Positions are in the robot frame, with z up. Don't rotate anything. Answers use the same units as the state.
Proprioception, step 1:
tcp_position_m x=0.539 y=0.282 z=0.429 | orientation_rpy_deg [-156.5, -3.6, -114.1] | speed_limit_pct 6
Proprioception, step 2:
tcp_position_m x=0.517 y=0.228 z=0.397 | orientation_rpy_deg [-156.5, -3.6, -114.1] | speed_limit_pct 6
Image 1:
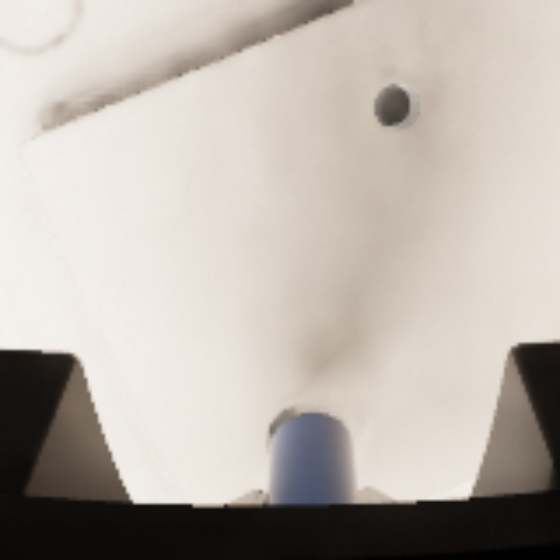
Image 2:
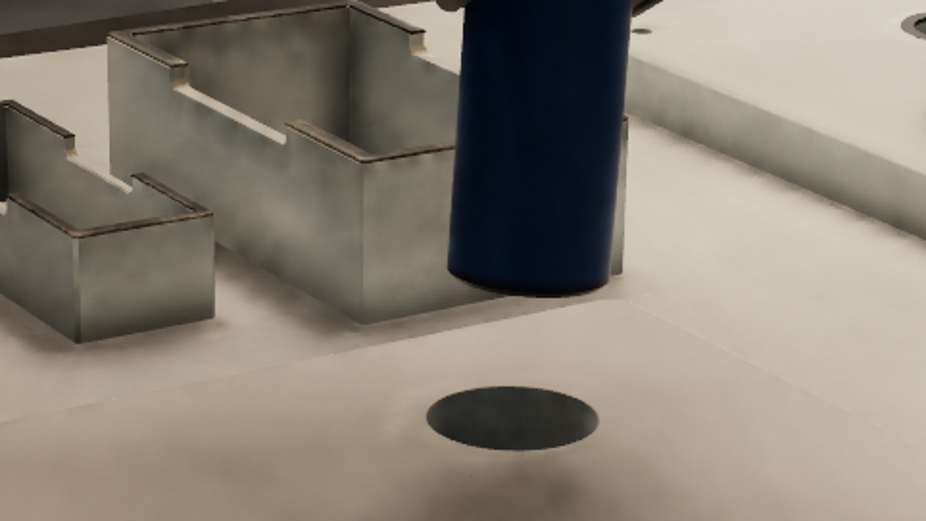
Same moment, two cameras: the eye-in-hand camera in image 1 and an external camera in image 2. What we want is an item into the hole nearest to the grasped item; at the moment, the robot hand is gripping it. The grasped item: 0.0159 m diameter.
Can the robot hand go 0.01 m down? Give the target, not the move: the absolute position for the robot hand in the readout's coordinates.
x=0.517 y=0.228 z=0.387
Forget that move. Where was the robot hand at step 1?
x=0.539 y=0.282 z=0.429
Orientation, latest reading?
[-156.5, -3.6, -114.1]
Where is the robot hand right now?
x=0.517 y=0.228 z=0.397
